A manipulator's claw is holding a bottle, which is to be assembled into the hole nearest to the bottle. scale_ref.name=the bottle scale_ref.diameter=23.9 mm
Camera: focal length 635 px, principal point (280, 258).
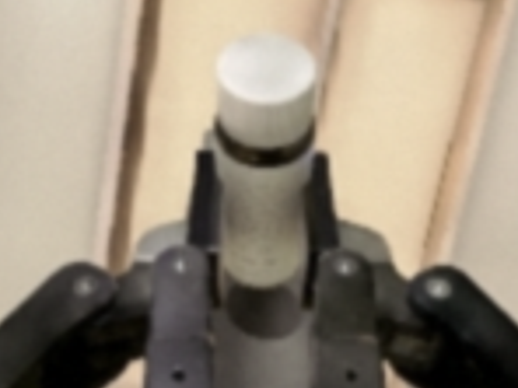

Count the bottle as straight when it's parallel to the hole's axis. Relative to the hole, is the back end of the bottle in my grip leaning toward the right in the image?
No
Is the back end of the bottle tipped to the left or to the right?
left
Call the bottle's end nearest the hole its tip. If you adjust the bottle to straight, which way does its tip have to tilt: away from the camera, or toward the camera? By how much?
Toward the camera, 15 degrees
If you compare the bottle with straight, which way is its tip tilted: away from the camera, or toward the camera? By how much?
Away from the camera, 15 degrees
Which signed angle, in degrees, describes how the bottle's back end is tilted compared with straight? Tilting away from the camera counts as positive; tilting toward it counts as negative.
-15°
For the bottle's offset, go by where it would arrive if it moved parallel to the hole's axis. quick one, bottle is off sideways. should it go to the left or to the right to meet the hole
to the right
